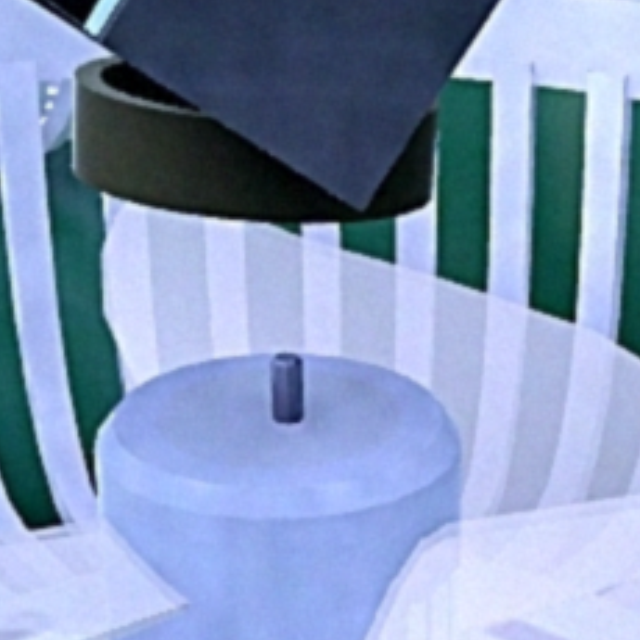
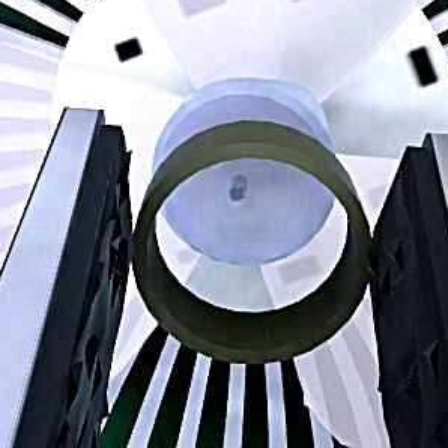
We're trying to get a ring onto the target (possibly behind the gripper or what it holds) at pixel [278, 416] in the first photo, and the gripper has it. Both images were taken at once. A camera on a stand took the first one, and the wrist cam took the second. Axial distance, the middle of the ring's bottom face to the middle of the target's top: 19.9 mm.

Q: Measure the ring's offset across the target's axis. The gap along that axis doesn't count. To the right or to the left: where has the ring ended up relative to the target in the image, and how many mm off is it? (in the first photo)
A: To the left, 1.2 mm
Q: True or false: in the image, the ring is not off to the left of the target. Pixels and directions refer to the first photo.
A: False
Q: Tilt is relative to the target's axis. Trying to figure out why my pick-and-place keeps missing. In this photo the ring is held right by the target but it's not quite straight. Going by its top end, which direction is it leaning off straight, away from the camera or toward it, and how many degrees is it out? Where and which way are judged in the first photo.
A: Away from the camera, 6°
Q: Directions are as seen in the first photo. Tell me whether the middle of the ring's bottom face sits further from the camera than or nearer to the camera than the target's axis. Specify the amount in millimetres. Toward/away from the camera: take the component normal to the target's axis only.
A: Further, 2.0 mm
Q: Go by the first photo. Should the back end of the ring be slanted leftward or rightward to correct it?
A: It should be slanted leftward.
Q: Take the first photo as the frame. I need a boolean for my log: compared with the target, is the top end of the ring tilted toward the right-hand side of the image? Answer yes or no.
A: yes
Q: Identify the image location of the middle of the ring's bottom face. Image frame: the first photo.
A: (254, 179)
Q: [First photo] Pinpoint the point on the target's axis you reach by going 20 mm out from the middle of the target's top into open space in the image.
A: (270, 186)
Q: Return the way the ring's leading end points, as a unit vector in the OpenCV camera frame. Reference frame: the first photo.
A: [-0.11, 0.92, 0.38]
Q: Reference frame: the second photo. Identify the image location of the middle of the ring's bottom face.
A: (251, 225)
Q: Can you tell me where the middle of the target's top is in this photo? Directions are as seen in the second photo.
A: (243, 178)
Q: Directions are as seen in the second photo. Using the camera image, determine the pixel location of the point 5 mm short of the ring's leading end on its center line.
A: (251, 246)
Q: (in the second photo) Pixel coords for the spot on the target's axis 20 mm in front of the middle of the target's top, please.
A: (233, 228)
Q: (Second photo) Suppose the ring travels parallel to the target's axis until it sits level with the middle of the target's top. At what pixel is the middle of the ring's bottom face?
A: (257, 177)
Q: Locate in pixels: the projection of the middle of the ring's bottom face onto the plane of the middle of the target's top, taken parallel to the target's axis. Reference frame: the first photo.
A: (263, 407)
